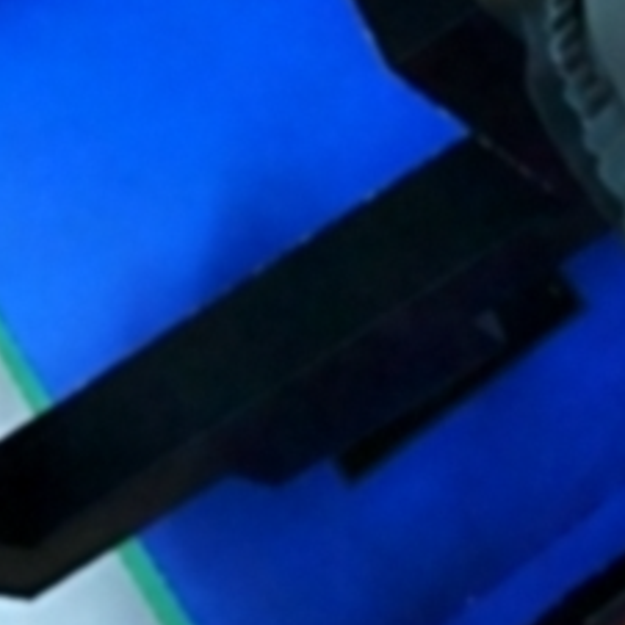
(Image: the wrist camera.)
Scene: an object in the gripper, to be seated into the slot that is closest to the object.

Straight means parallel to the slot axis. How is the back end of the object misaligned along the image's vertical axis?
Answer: Tilted up

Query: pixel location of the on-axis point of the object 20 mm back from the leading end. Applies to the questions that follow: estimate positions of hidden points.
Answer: (246, 316)

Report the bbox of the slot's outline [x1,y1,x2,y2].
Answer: [283, 206, 571, 470]

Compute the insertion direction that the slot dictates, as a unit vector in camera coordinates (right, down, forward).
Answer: [0.09, 0.28, 0.95]

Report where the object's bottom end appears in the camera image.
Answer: (382, 373)

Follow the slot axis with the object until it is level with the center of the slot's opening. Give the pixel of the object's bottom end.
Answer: (404, 378)

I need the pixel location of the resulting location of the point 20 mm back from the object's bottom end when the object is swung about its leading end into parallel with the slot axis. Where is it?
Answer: (348, 367)

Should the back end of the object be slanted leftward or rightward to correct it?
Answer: It should be slanted rightward.

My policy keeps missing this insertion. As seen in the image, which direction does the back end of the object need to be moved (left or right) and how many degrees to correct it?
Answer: Right, 19.6 degrees

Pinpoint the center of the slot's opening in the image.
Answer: (427, 336)

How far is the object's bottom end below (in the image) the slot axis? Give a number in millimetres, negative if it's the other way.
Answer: +3.3

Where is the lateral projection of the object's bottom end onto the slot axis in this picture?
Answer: (408, 326)

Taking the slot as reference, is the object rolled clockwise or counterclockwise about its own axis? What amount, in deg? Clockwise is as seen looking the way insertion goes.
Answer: 7.3° clockwise

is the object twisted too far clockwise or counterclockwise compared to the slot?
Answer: clockwise

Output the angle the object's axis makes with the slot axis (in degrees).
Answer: 21.7
